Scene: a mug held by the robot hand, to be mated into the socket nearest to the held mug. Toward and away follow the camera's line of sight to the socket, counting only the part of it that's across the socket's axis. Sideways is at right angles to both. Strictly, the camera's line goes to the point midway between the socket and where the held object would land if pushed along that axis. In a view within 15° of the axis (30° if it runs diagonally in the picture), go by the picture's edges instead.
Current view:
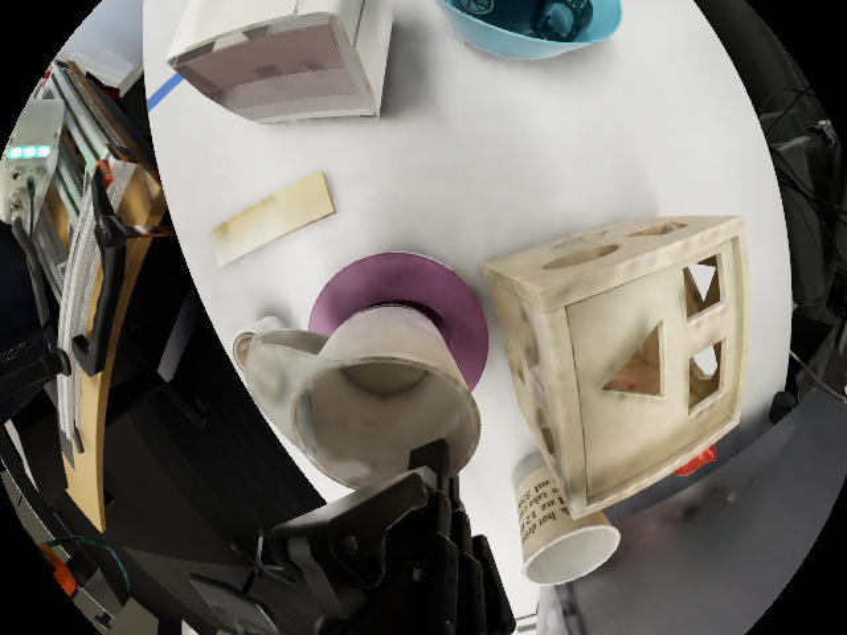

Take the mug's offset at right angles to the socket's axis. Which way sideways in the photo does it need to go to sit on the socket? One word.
right

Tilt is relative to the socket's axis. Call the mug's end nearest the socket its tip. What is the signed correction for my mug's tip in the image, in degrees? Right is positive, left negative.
8°

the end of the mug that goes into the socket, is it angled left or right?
left
